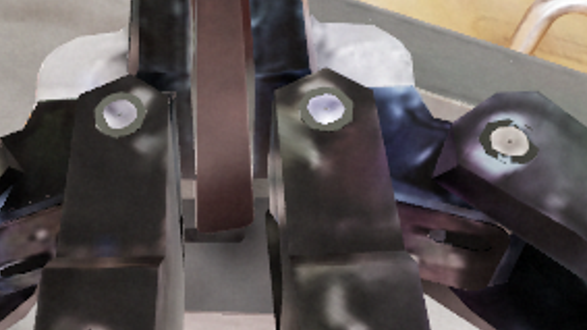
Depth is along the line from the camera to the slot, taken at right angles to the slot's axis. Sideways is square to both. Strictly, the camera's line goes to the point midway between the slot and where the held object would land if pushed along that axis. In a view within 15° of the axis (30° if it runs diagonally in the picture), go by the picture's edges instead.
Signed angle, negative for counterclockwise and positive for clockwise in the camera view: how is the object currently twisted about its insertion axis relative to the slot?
-16°

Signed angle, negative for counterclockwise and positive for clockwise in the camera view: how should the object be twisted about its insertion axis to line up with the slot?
16°

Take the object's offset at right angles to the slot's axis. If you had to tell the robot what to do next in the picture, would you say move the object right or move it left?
I'd say move it left.

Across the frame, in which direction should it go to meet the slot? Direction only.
left

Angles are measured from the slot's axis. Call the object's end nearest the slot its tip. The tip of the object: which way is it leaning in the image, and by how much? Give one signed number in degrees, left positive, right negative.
11°

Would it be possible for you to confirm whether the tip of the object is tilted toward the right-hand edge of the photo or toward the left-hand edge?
It is tilted toward the left-hand edge.

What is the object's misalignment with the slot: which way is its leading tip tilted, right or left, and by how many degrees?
Left, 11 degrees
